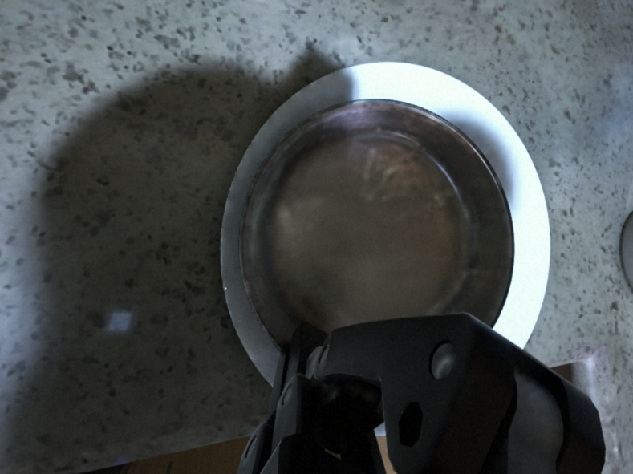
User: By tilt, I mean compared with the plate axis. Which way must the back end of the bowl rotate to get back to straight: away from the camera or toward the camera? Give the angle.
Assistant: Away from the camera, 7°
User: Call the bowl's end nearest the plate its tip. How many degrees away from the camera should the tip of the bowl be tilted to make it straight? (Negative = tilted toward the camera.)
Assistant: -7°
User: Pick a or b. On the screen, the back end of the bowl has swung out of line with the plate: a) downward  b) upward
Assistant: b
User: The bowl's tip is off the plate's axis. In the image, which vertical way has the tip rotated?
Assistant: Down
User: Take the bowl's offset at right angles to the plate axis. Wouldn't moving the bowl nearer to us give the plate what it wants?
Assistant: No
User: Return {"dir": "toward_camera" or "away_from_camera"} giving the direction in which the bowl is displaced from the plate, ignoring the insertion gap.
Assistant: {"dir": "toward_camera"}
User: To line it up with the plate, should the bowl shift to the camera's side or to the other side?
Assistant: the other side
